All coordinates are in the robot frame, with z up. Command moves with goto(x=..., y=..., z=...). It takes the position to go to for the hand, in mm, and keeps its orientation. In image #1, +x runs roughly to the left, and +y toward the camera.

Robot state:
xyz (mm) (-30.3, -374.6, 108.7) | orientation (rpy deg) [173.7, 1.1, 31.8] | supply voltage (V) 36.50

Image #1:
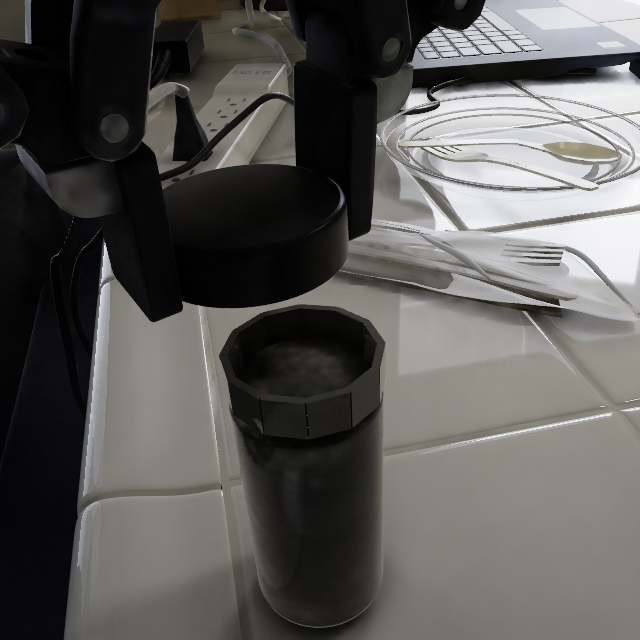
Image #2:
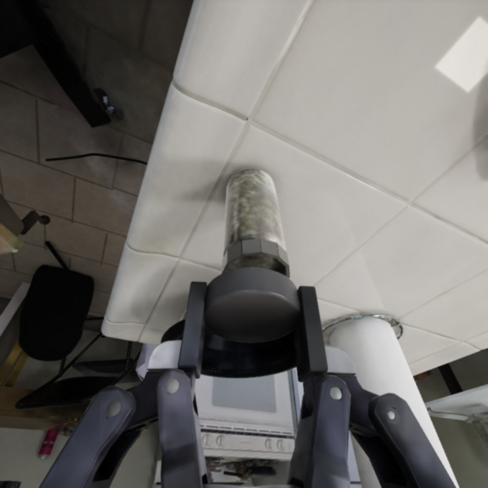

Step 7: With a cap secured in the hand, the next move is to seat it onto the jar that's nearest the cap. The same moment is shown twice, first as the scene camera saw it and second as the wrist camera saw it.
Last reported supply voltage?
36.50 V

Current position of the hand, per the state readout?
(-30.3, -374.6, 108.7)

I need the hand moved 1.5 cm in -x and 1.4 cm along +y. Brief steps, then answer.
Now at (-30.3, -374.6, 108.7)
Move by (-15.0, 14.0, 0.0)
x: -30.3 - 15.0 = -45.3
y: -374.6 + 14.0 = -360.6
z: 108.7 + 0.0 = 108.7
Answer: goto(x=-45.3, y=-360.6, z=108.7)

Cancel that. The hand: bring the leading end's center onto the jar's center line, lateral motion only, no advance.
goto(x=-40.5, y=-367.0, z=108.7)
